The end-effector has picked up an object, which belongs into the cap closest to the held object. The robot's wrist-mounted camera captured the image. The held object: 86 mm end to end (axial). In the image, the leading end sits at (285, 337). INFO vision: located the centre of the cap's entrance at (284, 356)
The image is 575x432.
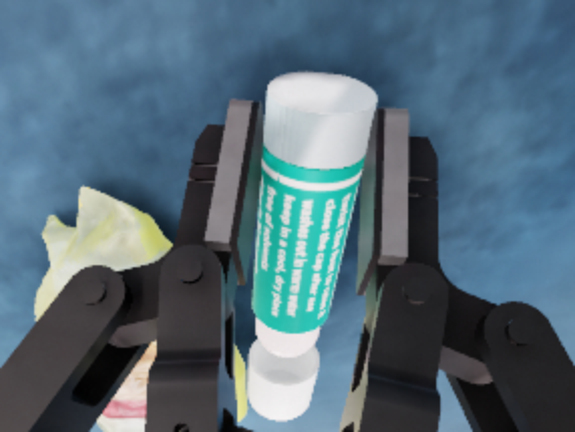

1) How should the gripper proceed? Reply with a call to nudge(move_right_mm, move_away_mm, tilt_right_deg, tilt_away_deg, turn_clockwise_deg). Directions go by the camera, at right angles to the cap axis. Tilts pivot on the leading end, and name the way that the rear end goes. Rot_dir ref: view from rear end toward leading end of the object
nudge(0.3, -1.9, -1, 0, 0)
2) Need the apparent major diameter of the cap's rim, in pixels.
61 px
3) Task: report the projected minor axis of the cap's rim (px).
46 px
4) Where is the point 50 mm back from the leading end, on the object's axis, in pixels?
(303, 221)
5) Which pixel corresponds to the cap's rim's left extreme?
(253, 352)
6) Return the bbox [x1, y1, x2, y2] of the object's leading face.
[259, 318, 312, 357]
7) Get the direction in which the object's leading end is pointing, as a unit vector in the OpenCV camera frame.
[-0.06, 0.70, 0.72]
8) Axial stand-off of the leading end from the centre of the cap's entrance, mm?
8 mm
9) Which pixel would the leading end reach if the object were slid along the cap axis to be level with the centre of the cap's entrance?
(283, 352)
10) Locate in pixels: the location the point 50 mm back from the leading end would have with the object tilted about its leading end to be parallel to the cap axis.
(301, 220)
